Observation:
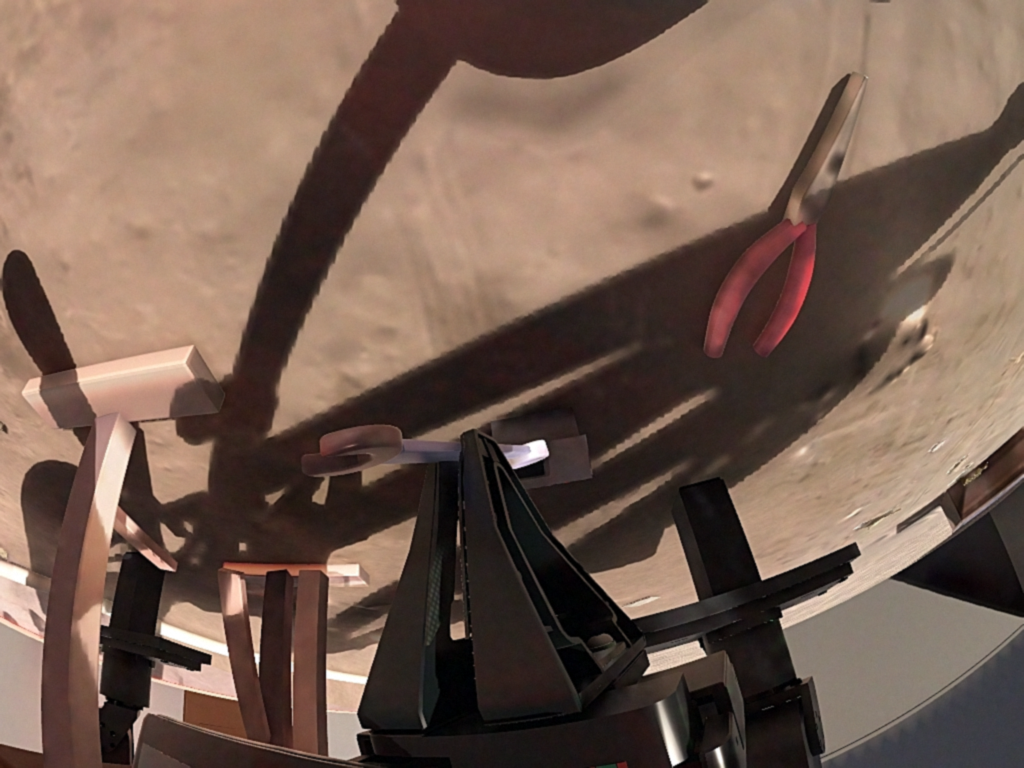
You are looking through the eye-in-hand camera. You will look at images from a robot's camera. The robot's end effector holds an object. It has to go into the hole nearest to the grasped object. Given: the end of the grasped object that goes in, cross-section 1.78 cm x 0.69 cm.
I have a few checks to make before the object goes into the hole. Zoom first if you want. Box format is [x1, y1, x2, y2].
[480, 400, 590, 510]
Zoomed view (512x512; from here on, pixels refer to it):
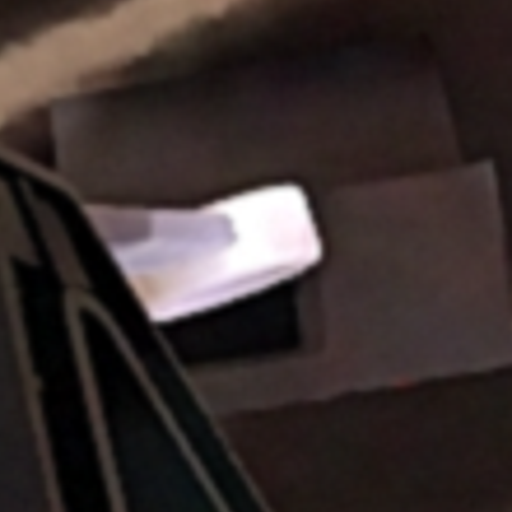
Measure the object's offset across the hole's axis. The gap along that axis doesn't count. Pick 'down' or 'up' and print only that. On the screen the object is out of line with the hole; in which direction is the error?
up
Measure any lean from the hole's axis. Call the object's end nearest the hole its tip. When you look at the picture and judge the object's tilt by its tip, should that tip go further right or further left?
The tip should go further left.
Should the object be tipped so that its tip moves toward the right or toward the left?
Its tip should move toward the left.
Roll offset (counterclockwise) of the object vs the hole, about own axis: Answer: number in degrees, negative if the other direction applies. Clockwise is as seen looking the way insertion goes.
11
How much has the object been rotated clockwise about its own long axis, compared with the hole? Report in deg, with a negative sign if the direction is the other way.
-11
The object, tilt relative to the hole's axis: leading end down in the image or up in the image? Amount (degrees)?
4° up
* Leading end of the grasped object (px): [254, 253]
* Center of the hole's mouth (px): [207, 321]
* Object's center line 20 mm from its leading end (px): [175, 255]
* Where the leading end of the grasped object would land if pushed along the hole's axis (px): [254, 261]
